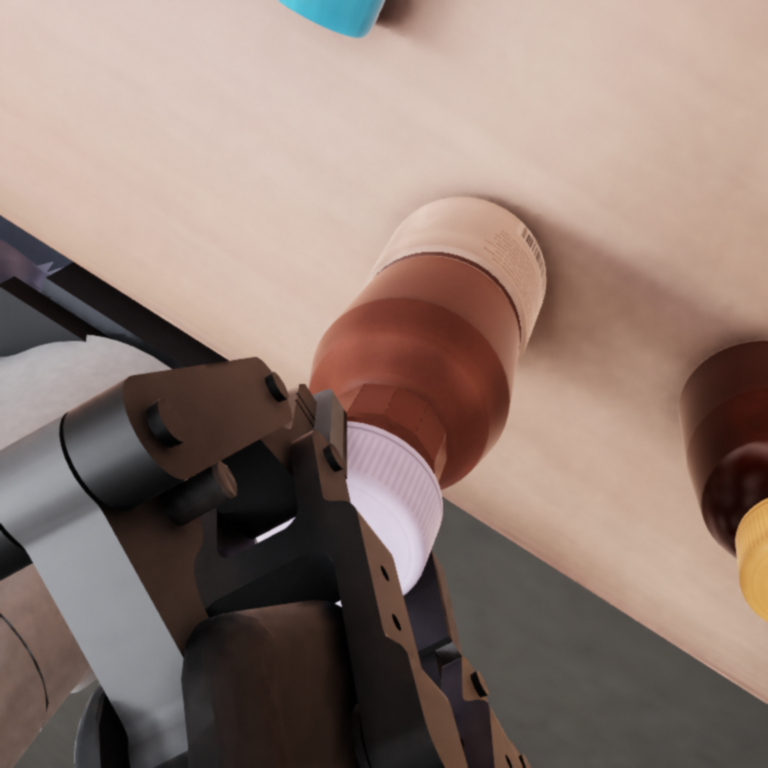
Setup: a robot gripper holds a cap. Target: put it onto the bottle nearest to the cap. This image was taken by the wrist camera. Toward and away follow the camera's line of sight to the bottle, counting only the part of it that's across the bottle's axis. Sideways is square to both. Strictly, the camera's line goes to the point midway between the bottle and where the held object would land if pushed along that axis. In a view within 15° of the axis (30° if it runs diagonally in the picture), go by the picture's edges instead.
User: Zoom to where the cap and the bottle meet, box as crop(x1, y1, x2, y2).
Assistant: crop(170, 350, 490, 670)
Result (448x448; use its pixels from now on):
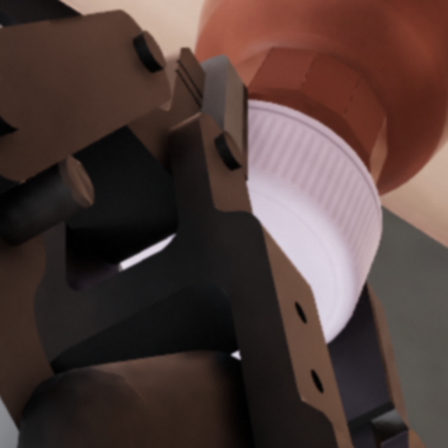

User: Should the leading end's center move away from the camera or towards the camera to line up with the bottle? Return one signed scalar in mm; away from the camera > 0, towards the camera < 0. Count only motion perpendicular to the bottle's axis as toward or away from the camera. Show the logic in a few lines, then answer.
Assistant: Leading end at (265, 198), bottle at (279, 168)
Gap along the axis ≈ 16.7 mm
Pushed straight on, it lands at (291, 146)
Its miss has a component of 24.4 px towards the camera
Scale that way ≈ 4.27 px/mm
Offset = 24.4 / 4.27 = 5.7 mm
Answer: 5.7

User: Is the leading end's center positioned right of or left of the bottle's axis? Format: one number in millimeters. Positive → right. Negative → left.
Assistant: 0.3

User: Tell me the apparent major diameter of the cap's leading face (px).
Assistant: 240 px

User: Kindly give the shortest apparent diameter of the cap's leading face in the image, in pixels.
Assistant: 183 px

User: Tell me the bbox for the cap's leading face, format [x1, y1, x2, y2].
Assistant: [153, 95, 383, 292]

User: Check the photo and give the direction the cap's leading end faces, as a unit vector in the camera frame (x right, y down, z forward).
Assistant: [0.26, -0.48, 0.84]
